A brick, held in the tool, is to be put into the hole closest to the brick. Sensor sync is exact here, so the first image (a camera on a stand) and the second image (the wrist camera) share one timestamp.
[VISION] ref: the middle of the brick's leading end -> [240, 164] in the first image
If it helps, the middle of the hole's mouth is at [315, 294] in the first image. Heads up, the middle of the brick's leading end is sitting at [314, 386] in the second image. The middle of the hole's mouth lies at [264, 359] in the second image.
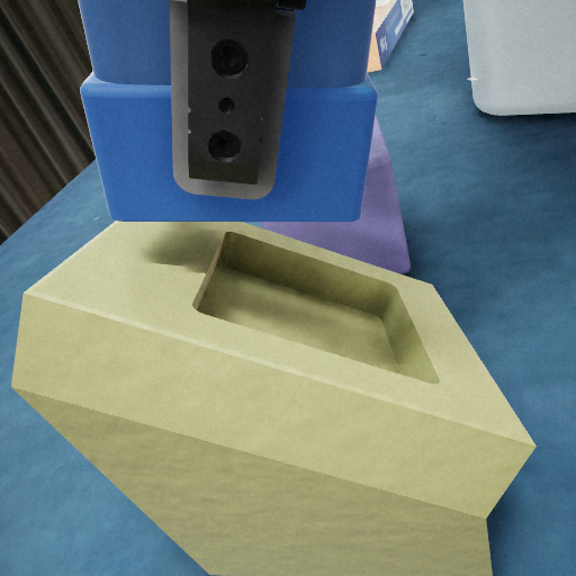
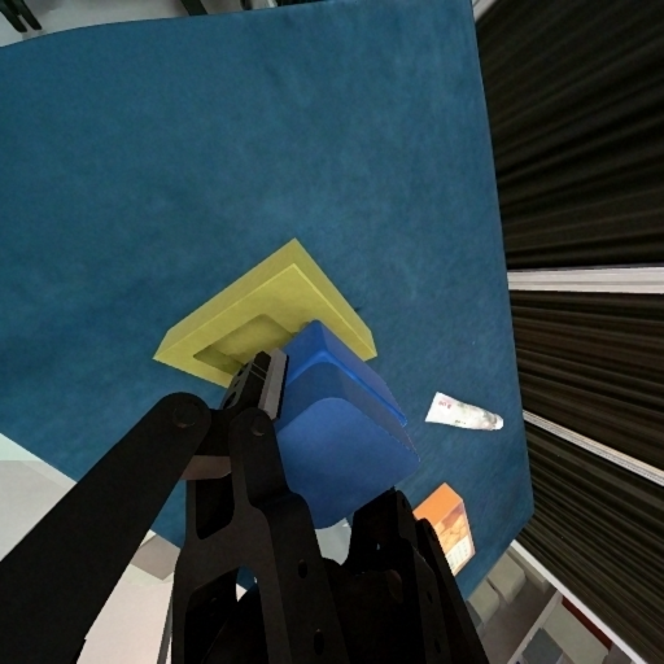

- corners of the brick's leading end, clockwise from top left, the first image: [151, 122], [334, 124], [363, 222], [106, 222]
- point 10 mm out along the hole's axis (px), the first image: [327, 265]
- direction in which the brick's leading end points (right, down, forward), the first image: [-0.03, 0.76, 0.65]
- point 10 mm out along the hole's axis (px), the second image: [263, 372]
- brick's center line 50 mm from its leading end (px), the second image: [325, 470]
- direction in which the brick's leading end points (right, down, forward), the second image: [-0.16, -0.43, 0.89]
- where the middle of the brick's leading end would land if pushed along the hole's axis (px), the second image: [313, 349]
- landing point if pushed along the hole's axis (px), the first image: [216, 248]
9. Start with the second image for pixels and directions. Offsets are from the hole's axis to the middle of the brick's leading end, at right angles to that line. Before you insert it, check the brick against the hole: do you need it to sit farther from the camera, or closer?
Farther
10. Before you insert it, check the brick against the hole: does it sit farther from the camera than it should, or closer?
Closer
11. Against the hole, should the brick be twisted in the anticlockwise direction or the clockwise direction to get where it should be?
clockwise
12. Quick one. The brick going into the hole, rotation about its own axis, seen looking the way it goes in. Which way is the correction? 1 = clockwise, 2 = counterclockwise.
1
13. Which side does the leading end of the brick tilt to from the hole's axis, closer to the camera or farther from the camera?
farther
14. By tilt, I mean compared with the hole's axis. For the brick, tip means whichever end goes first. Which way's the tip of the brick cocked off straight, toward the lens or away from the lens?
Away
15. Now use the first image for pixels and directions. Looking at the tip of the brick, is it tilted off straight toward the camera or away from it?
Away
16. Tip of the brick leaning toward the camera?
No
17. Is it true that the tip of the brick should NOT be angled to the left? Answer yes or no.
no
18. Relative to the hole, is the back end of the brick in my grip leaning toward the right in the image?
No
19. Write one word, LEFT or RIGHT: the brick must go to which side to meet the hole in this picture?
RIGHT
